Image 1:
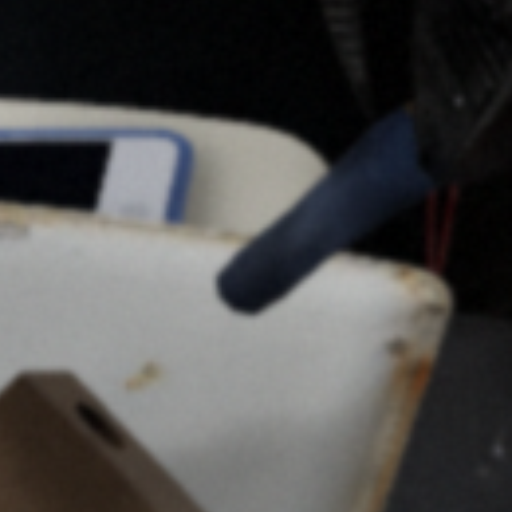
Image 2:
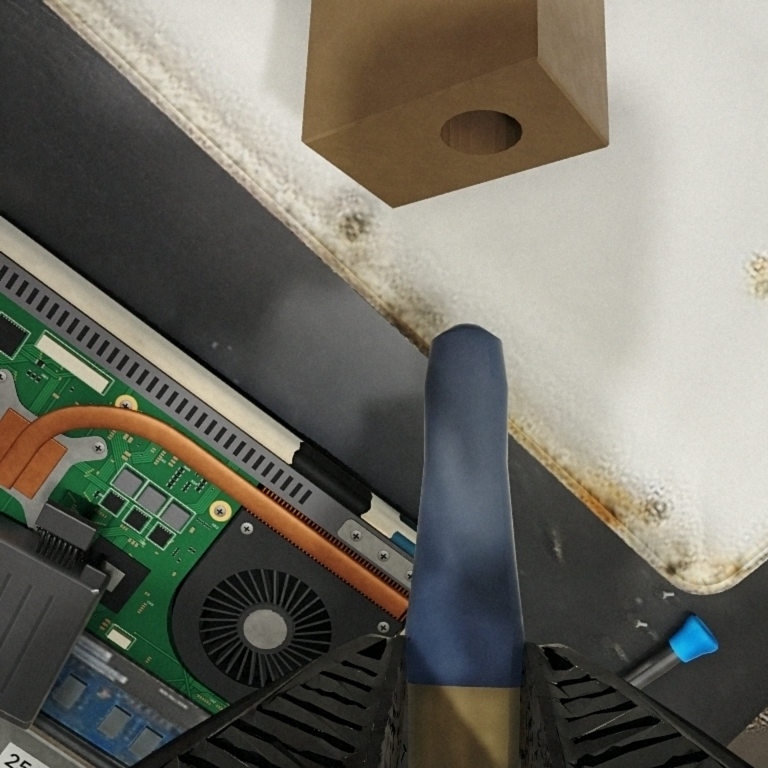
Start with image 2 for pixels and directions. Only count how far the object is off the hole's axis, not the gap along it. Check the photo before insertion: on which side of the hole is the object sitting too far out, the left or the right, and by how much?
The left, 2 mm
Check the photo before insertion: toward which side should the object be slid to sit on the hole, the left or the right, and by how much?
The right, 2 mm
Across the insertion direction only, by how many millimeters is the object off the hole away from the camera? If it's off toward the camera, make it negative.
-4 mm
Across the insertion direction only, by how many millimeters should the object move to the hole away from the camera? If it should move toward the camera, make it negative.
+4 mm
